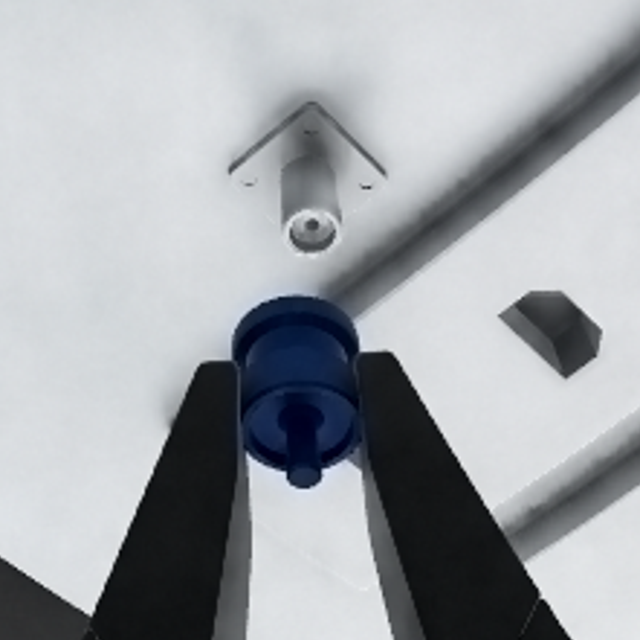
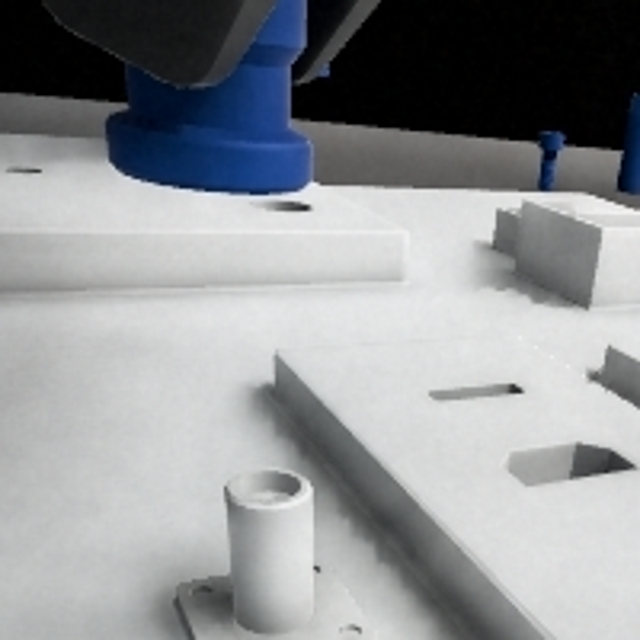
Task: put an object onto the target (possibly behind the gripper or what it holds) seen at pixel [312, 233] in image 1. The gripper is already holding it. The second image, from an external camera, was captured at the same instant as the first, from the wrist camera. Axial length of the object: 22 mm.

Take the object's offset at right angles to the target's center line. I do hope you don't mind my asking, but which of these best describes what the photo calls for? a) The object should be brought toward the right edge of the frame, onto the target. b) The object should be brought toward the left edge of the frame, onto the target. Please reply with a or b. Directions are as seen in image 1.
a
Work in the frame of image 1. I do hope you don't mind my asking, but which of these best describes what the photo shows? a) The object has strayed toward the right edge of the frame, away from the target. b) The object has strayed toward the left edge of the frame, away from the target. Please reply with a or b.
b
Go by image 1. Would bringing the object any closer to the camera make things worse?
Yes
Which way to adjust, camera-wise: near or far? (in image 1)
Far.
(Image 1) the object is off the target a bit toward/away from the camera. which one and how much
toward, 2.0 mm
